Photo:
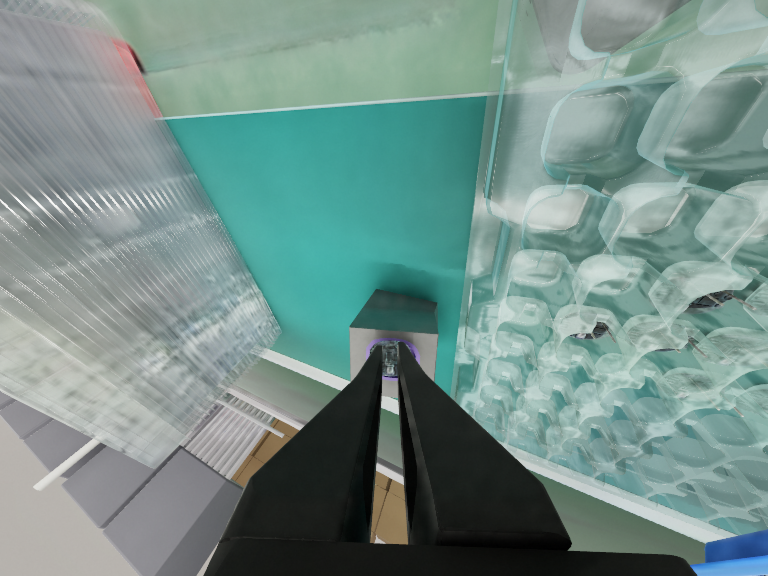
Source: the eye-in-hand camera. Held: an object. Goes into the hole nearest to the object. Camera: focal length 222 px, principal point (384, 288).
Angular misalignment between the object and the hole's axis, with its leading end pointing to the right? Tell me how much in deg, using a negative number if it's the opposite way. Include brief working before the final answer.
Leading end at (390, 358)
20 mm back along its center line: (390, 375)
If it were straight, that would be at (385, 380)
The difference has a component of 3.8 px to the right
At about 2.09 px/mm, that's 3.8 / 2.09 = 1.8 mm
Its rear end leans asin(1.8 / 20) = 5° that way, so its leading end points to the left
Final answer: -5
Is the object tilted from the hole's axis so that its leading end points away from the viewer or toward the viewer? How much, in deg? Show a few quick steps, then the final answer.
Leading end at (390, 358)
20 mm back along its center line: (390, 375)
If it were straight, that would be at (385, 380)
The difference has a component of 5.6 px toward the viewer
At about 1.78 px/mm, that's 5.6 / 1.78 = 3.1 mm
Its rear end leans asin(3.1 / 20) = 9° that way, so its leading end points away from the viewer
Final answer: 9° away
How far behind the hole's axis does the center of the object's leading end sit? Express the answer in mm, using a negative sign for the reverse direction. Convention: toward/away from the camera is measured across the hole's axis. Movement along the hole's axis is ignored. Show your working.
Leading end at (390, 358), hole at (391, 360)
Gap along the axis ≈ 8.1 mm
Pushed straight in, it lands at (391, 350)
Its miss has a component of 9.0 px toward the viewer
Scale that way ≈ 1.45 px/mm
Offset = 9.0 / 1.45 = 6.2 mm
Final answer: -6.2
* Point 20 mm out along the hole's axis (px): (387, 381)
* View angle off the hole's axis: 33°
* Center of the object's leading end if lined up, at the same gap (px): (390, 368)
